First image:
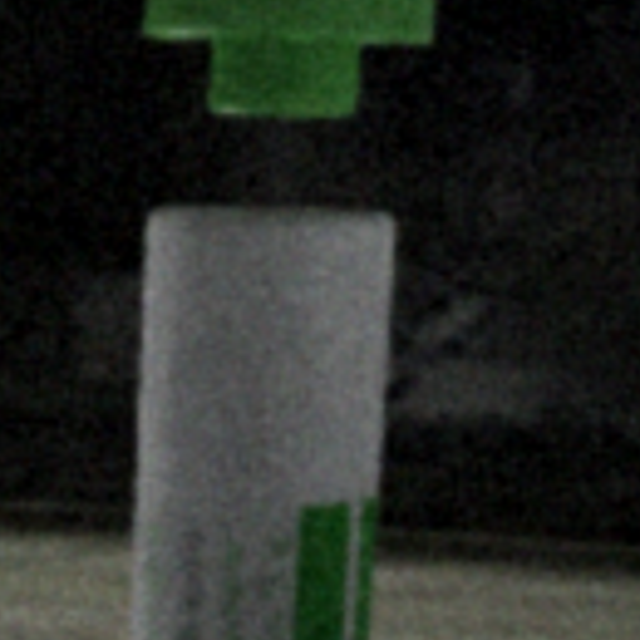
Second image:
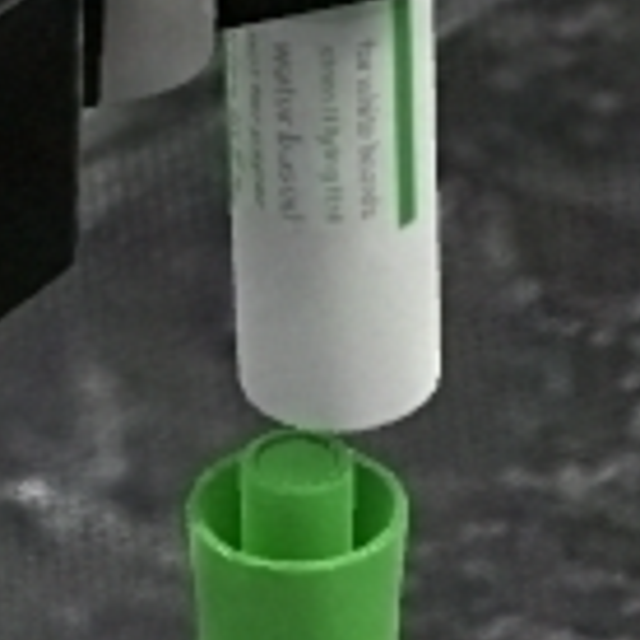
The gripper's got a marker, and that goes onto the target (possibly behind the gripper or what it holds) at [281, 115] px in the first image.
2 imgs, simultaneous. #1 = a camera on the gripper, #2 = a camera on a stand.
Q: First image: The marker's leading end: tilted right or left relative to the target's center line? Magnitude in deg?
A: 1 degree left

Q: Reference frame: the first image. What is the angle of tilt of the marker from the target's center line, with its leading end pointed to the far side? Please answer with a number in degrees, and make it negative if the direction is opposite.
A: 1

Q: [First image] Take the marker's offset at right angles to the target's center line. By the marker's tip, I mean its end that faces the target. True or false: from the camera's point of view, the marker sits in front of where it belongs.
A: False

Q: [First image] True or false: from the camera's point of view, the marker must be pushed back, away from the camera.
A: False
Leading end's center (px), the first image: [271, 210]
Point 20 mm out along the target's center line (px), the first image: [260, 419]
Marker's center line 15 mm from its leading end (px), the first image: [259, 429]
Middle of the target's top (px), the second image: [296, 457]
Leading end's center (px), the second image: [340, 378]
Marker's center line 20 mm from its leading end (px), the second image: [332, 177]
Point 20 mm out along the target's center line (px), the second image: [293, 259]
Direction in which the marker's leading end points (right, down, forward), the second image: [0.05, 0.84, 0.54]
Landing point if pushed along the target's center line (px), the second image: [340, 440]
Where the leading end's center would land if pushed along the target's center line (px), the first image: [277, 115]
